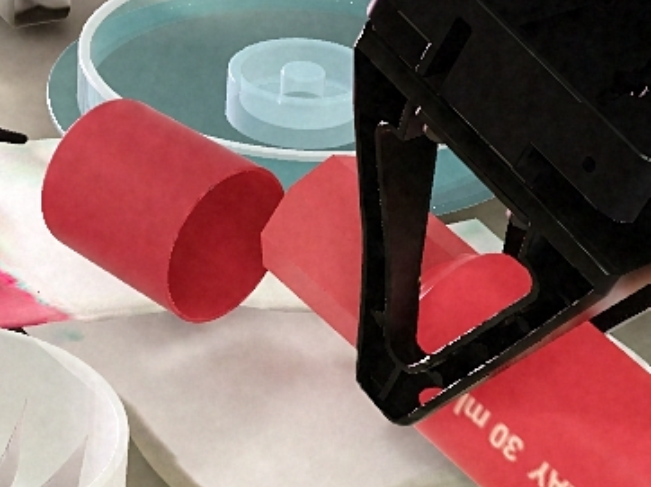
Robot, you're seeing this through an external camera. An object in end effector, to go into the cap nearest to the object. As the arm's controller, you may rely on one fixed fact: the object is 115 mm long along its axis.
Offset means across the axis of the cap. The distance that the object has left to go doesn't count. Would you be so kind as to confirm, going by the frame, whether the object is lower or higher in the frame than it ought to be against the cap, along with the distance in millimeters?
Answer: Higher, 14.2 mm
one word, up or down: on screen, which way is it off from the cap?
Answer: up
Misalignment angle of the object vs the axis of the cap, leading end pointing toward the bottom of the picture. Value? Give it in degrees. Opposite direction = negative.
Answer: -11
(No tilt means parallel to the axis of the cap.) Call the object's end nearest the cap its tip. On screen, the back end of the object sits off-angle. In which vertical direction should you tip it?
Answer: Up
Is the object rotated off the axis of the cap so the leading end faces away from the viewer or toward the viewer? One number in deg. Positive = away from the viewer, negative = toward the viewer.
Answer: -7
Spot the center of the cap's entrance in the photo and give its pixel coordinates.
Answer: (226, 245)
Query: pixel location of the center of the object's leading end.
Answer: (313, 210)
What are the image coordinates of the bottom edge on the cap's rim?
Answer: (186, 316)
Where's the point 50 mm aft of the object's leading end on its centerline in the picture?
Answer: (498, 372)
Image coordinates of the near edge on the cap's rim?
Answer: (184, 222)
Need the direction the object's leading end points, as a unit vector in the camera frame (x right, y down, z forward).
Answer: [-0.62, -0.59, 0.52]
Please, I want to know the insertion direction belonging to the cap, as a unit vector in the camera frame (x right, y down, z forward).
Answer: [-0.65, -0.40, 0.64]
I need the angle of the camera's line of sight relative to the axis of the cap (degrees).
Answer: 55°
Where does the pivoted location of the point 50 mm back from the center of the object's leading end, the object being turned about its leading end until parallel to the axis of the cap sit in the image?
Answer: (514, 322)
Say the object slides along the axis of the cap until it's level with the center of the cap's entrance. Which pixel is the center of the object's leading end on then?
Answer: (257, 179)
